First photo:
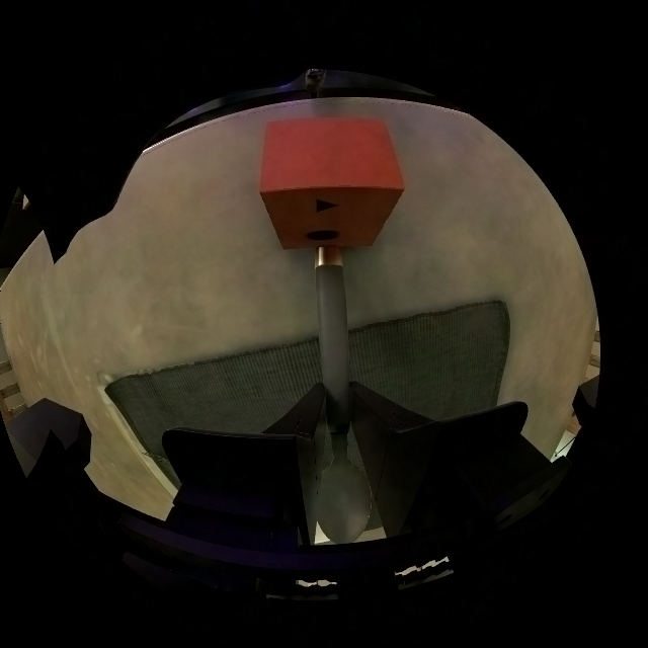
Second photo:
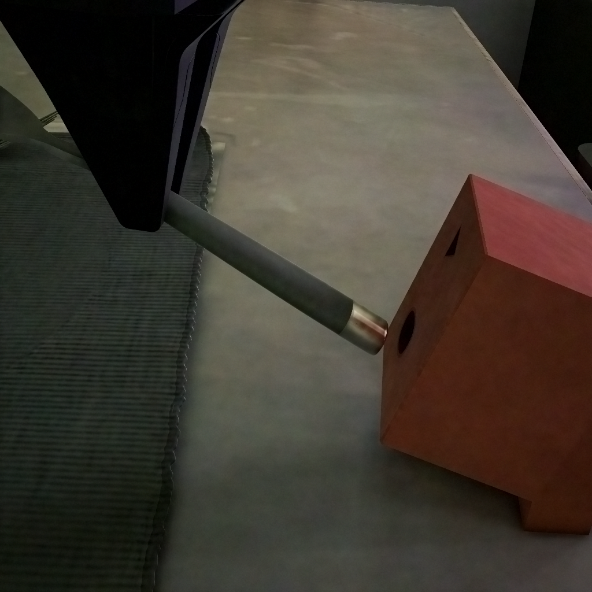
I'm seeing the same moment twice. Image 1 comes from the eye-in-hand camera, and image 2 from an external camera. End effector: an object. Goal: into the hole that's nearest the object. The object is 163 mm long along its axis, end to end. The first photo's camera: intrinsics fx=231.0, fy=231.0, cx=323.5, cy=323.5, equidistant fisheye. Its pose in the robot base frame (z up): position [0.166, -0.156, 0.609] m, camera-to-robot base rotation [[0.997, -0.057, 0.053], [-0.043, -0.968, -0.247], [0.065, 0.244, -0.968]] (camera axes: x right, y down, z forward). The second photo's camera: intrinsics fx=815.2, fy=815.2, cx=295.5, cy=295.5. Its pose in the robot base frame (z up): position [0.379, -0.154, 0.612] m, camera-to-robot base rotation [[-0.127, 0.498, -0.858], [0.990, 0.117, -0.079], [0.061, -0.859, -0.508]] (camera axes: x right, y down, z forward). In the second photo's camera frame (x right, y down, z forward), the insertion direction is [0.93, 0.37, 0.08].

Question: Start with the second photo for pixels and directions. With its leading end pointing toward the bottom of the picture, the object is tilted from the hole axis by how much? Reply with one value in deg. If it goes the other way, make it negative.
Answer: 7.7
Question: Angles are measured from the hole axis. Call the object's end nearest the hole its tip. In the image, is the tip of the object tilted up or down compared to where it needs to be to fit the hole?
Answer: down
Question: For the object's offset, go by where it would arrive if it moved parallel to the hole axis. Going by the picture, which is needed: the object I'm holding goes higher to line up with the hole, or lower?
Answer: higher
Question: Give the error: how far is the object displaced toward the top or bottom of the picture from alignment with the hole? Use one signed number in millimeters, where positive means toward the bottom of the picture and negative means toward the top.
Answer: +4.6 mm
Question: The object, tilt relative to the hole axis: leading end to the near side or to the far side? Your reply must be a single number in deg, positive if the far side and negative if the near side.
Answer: 3.8
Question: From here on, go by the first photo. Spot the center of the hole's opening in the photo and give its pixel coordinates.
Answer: [322, 235]
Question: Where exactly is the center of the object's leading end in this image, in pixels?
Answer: [327, 248]
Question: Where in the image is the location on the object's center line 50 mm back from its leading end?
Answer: [333, 339]
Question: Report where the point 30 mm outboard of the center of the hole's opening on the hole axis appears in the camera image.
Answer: [326, 288]
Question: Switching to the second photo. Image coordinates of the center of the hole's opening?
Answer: [406, 332]
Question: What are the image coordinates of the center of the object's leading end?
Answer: [380, 338]
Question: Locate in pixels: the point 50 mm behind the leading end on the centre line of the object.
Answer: [231, 254]
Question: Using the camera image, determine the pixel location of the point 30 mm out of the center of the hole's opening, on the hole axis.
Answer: [311, 294]
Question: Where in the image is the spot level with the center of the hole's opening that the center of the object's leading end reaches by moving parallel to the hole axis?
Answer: [400, 346]
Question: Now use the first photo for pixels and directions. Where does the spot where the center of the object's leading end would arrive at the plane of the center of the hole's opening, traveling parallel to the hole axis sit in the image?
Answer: [326, 238]
